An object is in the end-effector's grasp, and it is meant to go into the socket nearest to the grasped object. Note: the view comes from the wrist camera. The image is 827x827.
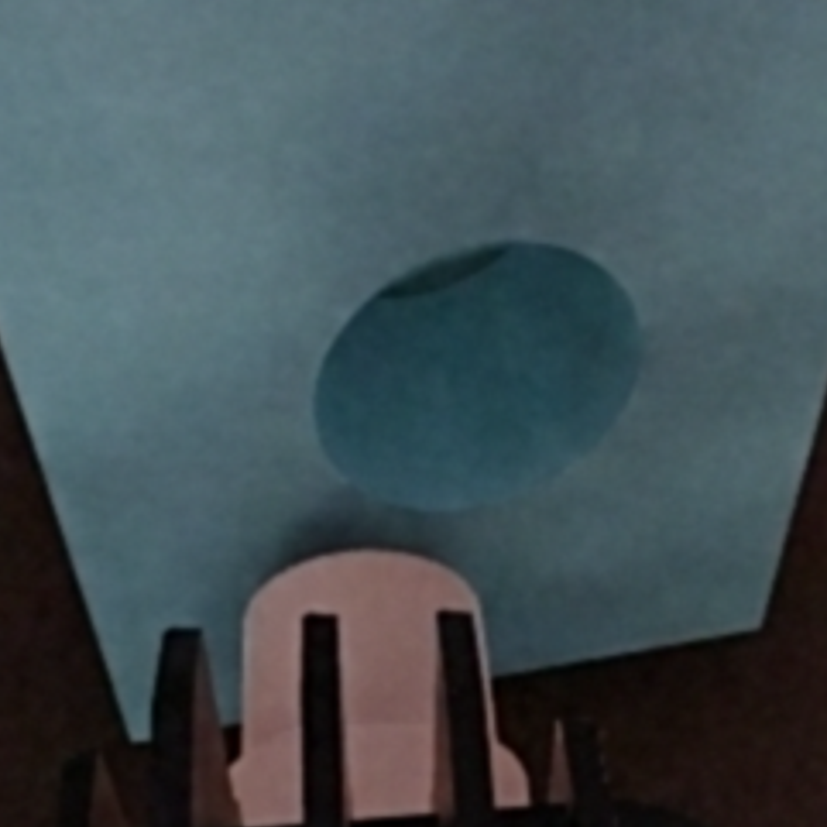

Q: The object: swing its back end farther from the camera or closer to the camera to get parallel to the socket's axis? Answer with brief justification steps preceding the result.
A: If it were straight, the object would be seen about 51° from end-on
It's seen about 58° from end-on
Its back end leans 58 - 51 = 7° farther from the camera, so its leading end points closer to the camera
Answer: closer
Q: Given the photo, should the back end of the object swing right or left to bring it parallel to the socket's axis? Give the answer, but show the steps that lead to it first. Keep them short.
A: Leading end at (361, 614)
10 mm back along its center line: (366, 699)
If it were straight, that would be at (378, 691)
The difference has a component of 14.7 px left
At about 9.82 px/mm, that's 14.7 / 9.82 = 1.5 mm
Its back end leans asin(1.5 / 10) = 9° that way, so its leading end points right
Answer: right
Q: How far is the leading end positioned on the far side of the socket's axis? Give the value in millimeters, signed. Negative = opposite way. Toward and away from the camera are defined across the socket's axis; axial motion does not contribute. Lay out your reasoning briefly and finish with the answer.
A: Leading end at (361, 614), socket at (477, 388)
Gap along the axis ≈ 8.9 mm
Pushed straight in, it lands at (347, 549)
Its miss has a component of 116.4 px farther from the camera
Scale that way ≈ 7.07 px/mm
Offset = 116.4 / 7.07 = 16.5 mm
Answer: 16.5
